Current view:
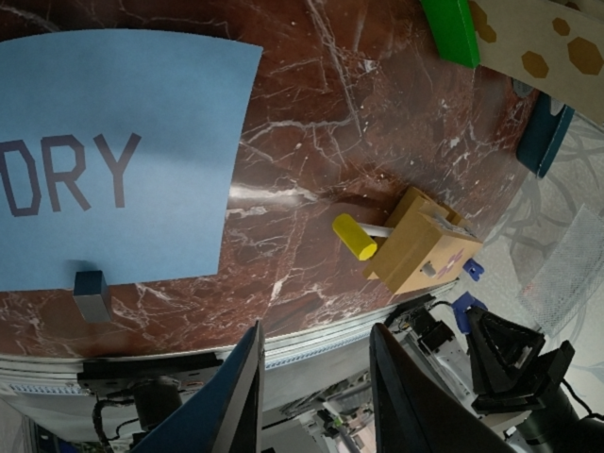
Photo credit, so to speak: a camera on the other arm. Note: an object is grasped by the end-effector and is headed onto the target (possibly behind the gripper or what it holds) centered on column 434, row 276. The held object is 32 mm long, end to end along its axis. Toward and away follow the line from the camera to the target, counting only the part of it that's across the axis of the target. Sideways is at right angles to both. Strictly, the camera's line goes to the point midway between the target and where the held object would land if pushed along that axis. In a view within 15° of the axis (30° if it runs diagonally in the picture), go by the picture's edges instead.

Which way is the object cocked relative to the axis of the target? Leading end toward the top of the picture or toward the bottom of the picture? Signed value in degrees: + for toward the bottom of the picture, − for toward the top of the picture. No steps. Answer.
-5
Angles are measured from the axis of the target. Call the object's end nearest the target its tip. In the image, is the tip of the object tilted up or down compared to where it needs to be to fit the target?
up
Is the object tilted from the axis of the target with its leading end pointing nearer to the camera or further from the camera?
Nearer
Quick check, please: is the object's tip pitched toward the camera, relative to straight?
Yes
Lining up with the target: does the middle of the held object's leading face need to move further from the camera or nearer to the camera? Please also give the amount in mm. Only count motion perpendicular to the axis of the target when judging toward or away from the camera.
Can't tell exactly from this view: probably between 5 mm nearer and 13 mm further. A closer look or another angle would help.
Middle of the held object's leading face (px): (458, 297)
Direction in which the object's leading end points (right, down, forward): [-0.46, -0.71, 0.53]
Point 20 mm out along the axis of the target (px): (447, 290)
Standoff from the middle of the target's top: 32 mm
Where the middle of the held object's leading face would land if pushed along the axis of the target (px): (436, 274)
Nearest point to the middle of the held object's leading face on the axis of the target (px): (456, 299)
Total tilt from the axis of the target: 9°
